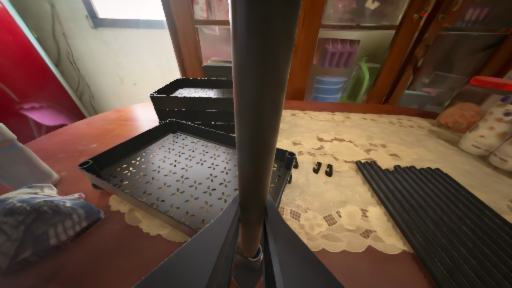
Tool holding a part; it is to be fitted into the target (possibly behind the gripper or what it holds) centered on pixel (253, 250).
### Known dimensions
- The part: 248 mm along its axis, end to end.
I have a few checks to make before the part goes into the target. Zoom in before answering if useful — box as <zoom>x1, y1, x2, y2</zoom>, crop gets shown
<zoom>210, 188, 310, 288</zoom>
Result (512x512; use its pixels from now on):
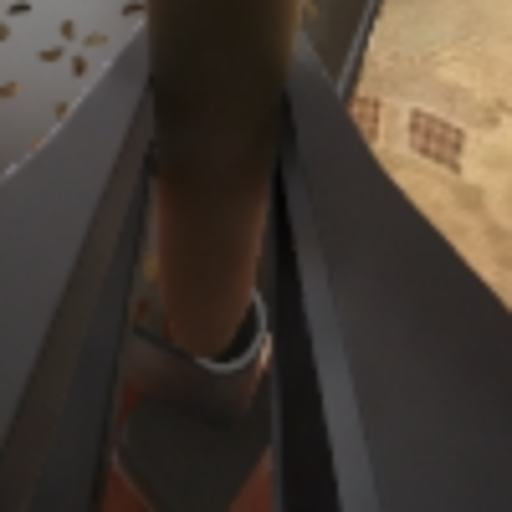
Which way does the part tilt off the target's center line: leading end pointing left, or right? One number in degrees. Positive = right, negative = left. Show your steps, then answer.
Leading end at x=203, y=317
50 mm back along its center line: x=209, y=214
If it were straight, that would be at x=206, y=187
The difference has a component of 4.4 px right
At about 6.4 px/mm, that's 4.4 / 6.4 = 0.7 mm
Its back end leans asin(0.7 / 50) = 1° that way, so its leading end points left
Answer: -1
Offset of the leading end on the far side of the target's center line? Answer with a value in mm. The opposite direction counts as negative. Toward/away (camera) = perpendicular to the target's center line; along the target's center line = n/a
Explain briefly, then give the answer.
Leading end at x=203, y=317, target at x=222, y=319
Gap along the axis ≈ 3.2 mm
Pushed straight in, it lands at x=203, y=323
Its miss has a component of 5.1 px closer to the camera
Scale that way ≈ 5.79 px/mm
Offset = 5.1 / 5.79 = 0.9 mm
Answer: -0.9
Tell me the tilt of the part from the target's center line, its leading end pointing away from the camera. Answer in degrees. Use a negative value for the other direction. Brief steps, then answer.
If it were straight, the part would be seen about 20° from end-on
It's seen about 15° from end-on
Its back end leans 20 - 15 = 5° closer to the camera, so its leading end points farther from the camera
Answer: +5
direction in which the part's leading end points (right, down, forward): [-0.05, 0.76, 0.65]
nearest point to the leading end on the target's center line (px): x=223, y=312
